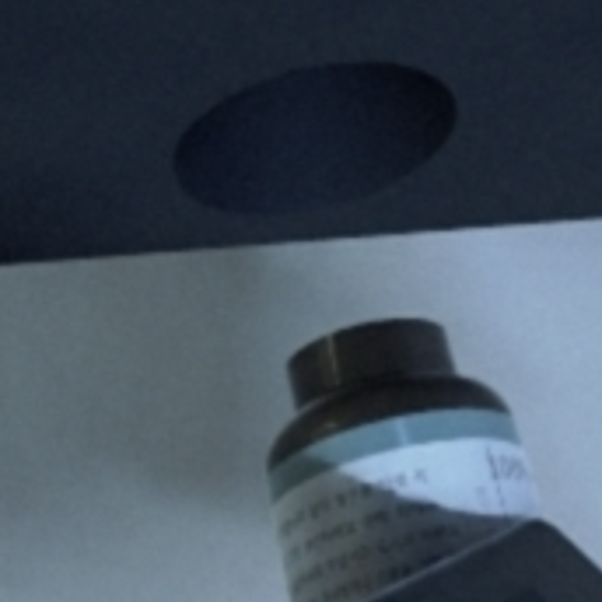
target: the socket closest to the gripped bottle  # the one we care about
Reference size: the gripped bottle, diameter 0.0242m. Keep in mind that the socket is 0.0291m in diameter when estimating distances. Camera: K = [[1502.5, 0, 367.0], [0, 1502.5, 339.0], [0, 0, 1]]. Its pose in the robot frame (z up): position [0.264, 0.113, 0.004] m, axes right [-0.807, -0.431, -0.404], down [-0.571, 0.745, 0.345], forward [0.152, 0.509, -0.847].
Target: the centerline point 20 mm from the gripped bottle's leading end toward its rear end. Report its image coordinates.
(415, 553)

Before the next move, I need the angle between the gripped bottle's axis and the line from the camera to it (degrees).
69°

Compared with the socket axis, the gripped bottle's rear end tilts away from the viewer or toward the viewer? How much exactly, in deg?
Toward, 1°

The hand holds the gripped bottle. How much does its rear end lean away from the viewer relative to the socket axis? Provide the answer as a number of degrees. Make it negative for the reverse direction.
-1

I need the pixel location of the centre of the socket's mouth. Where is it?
(315, 144)

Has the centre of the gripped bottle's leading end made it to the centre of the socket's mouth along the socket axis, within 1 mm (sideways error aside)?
No

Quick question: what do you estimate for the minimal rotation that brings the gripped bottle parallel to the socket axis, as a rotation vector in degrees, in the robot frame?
[0, -1, 0]

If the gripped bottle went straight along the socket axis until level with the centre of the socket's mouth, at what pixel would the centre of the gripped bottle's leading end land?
(316, 153)

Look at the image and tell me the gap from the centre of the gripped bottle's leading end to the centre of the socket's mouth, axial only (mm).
22.3 mm

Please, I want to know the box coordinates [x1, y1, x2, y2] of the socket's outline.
[172, 62, 456, 215]

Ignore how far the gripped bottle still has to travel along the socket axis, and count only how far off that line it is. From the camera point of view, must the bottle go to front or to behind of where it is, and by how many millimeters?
To front, 1.9 mm

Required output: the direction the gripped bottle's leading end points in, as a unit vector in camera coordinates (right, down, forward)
[-0.22, -0.91, 0.36]

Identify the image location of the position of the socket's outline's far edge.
(331, 206)

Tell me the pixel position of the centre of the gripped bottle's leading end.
(366, 354)

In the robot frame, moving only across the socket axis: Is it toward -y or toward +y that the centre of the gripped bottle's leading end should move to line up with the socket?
-y

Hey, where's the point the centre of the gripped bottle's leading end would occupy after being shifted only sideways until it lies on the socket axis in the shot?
(366, 347)

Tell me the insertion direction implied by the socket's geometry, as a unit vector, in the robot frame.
[0.76, -0.40, -0.52]
